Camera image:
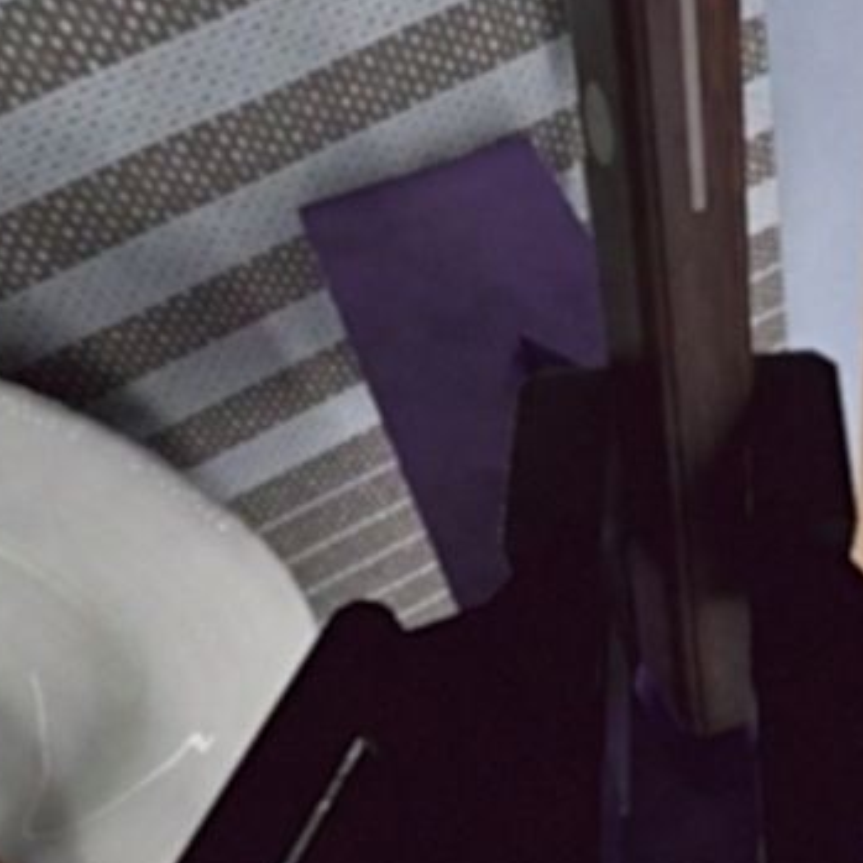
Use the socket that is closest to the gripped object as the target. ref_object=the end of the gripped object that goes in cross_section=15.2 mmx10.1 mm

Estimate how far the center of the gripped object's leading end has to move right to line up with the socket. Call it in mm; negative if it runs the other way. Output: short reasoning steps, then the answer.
Leading end at (701, 701), socket at (716, 708)
Gap along the axis ≈ 2.5 mm
Pushed straight in, it lands at (702, 711)
Its miss has a component of 13.9 px left
Scale that way ≈ 8.66 px/mm
Offset = 13.9 / 8.66 = 1.6 mm
So: +1.6
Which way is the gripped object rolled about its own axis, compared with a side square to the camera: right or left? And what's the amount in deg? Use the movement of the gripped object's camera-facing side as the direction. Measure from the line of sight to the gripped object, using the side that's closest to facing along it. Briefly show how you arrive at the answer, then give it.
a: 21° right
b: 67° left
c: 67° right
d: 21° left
Across its leading end, its midline runs from (666, 713) to (735, 690)
Square to the camera, that would run from (664, 704) to (739, 698)
So it's rolled about 21° right
So: a
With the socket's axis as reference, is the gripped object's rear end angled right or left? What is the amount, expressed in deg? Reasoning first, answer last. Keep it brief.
Leading end at (701, 701)
50 mm back along its center line: (670, 244)
If it were straight, that would be at (686, 381)
The difference has a component of 14.5 px left
At about 13.37 px/mm, that's 14.5 / 13.37 = 1.1 mm
Its rear end leans asin(1.1 / 50) = 1° that way, so its leading end points right
So: 1° left
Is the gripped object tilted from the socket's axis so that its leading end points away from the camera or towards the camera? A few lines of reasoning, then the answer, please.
Leading end at (701, 701)
50 mm back along its center line: (670, 244)
If it were straight, that would be at (686, 381)
The difference has a component of 174.8 px away from the camera
At about 9.38 px/mm, that's 174.8 / 9.38 = 18.6 mm
Its rear end leans asin(18.6 / 50) = 22° that way, so its leading end points towards the camera
So: Towards
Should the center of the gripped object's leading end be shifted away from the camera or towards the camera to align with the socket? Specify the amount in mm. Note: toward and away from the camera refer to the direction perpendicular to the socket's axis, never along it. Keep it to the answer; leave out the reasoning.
0.3 mm away
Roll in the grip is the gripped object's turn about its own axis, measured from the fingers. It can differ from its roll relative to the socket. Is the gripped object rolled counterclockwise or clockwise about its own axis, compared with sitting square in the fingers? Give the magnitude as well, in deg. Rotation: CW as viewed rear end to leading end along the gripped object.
24° counterclockwise
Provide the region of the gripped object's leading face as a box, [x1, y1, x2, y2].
[651, 660, 754, 746]
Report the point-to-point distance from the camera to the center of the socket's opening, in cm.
11.3 cm
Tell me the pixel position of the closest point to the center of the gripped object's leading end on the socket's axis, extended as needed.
(715, 698)
